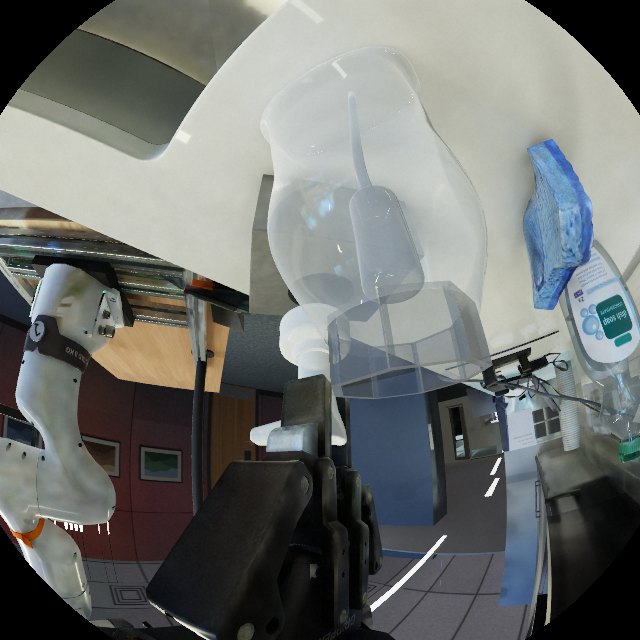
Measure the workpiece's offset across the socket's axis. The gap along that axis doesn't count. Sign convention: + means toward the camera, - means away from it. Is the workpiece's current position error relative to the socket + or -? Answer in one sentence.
The error is -.
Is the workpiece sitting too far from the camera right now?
Yes
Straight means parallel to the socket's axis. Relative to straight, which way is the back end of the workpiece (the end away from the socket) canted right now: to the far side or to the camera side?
Camera side
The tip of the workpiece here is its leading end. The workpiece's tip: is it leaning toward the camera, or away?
away
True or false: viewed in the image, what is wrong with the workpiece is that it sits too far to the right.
False
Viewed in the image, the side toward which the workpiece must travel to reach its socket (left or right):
Right
